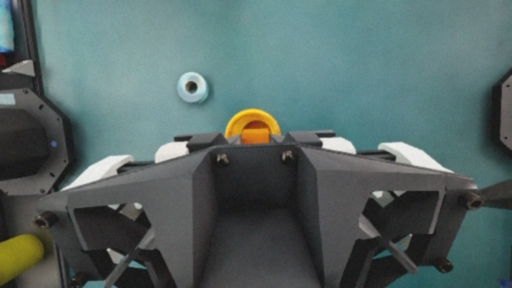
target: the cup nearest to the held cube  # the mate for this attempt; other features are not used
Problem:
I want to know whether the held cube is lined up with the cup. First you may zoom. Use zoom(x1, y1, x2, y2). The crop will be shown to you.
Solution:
zoom(190, 80, 300, 190)
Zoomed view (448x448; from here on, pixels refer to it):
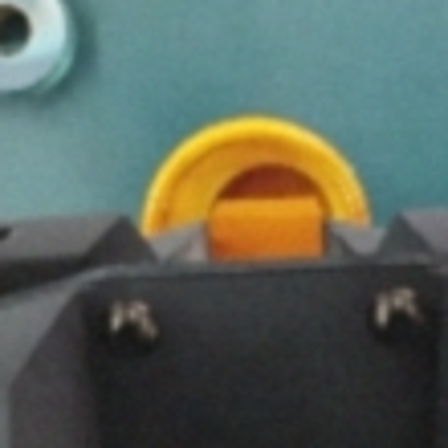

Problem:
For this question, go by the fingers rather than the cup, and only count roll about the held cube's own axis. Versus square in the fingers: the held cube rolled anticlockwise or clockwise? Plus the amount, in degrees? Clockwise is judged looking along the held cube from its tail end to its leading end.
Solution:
Clockwise, 0.1 degrees

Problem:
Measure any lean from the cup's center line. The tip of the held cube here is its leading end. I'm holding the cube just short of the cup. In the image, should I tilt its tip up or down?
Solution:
Down
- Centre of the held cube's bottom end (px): x=268, y=247
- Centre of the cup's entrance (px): x=253, y=235
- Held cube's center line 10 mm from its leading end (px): x=268, y=255
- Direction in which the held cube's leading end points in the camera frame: [0.02, -0.21, 0.98]
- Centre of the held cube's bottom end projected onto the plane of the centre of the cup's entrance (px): x=269, y=246
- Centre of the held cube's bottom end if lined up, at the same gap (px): x=252, y=236
